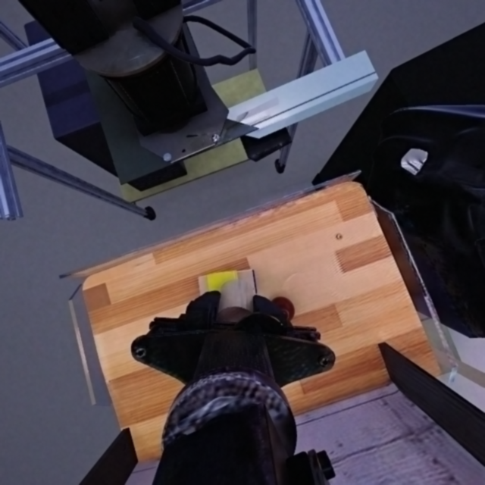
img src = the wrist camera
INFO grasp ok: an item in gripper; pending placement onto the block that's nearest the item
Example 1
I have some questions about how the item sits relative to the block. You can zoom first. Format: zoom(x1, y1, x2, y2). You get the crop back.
zoom(200, 260, 300, 360)
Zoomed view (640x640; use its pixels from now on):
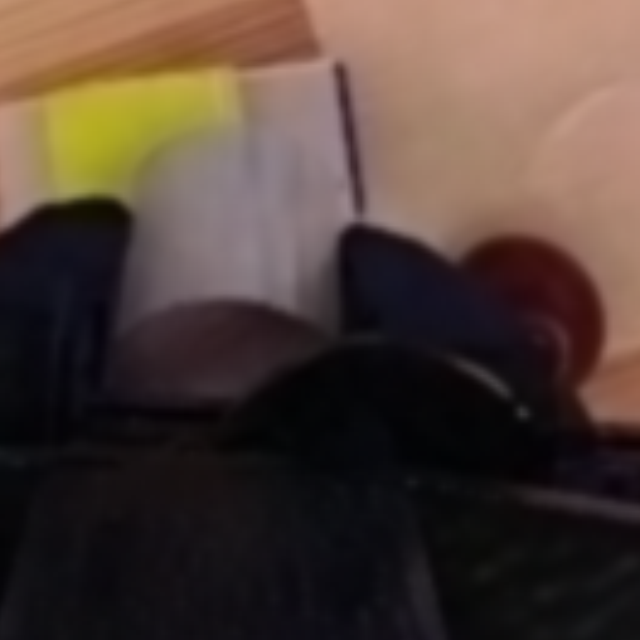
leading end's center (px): x=234, y=206
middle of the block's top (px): x=141, y=180
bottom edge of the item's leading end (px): x=236, y=286
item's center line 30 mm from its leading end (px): x=224, y=389
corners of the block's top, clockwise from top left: x=36, y=94, x=221, y=69, x=247, y=267, x=60, y=292
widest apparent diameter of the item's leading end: 221 px
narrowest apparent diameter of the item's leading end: 166 px
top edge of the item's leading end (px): x=231, y=119
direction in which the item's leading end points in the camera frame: [0.01, -0.50, 0.87]
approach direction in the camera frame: [0.07, 0.09, 0.99]

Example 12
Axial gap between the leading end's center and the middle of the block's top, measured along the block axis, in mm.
Unclear from nearly end-on: roughly 10 to 33 mm. A side view would settle it.
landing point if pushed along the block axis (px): x=248, y=185
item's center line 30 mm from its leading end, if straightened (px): x=209, y=243

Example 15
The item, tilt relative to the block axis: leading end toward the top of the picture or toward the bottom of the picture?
up

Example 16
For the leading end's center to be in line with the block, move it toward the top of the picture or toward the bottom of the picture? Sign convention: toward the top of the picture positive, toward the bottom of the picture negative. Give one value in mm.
+0.6

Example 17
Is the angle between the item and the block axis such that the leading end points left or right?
left
